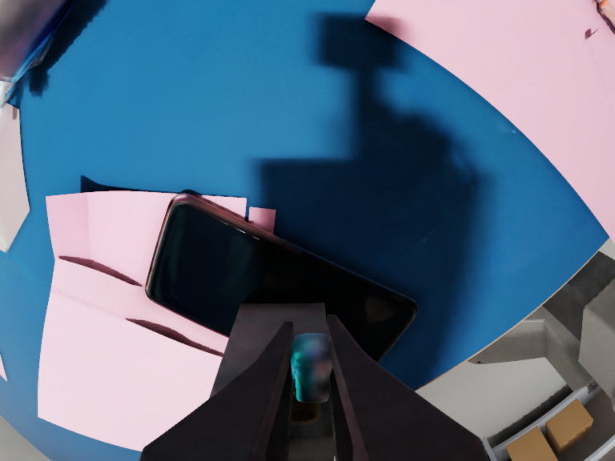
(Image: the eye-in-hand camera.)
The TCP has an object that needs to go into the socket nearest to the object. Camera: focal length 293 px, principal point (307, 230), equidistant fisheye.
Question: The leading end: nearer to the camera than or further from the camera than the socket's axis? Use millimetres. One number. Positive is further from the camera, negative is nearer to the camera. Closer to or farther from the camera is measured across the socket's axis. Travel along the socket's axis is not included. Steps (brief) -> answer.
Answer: Leading end at (312, 391), socket at (297, 404)
Gap along the axis ≈ 2.2 mm
Pushed straight in, it lands at (312, 394)
Its miss has a component of 9.1 px further from the camera
Scale that way ≈ 1.89 px/mm
Offset = 9.1 / 1.89 = 4.8 mm
Answer: +4.8
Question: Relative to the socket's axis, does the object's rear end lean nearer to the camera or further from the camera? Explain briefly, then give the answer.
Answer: Leading end at (312, 391)
20 mm back along its center line: (312, 359)
If it were straight, that would be at (311, 356)
The difference has a component of 2.9 px nearer to the camera
At about 1.91 px/mm, that's 2.9 / 1.91 = 1.5 mm
Its rear end leans asin(1.5 / 20) = 4° that way, so its leading end points further from the camera
Answer: nearer
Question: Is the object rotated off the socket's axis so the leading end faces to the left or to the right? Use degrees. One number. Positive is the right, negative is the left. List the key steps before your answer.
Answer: Leading end at (312, 391)
20 mm back along its center line: (312, 359)
If it were straight, that would be at (311, 356)
The difference has a component of 0.4 px to the right
At about 2.82 px/mm, that's 0.4 / 2.82 = 0.1 mm
Its rear end leans asin(0.1 / 20) = 0° that way
Answer: 0
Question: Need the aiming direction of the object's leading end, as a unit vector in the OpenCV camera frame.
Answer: [0.02, 0.92, 0.40]
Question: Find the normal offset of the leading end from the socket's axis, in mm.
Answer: 7.9 mm
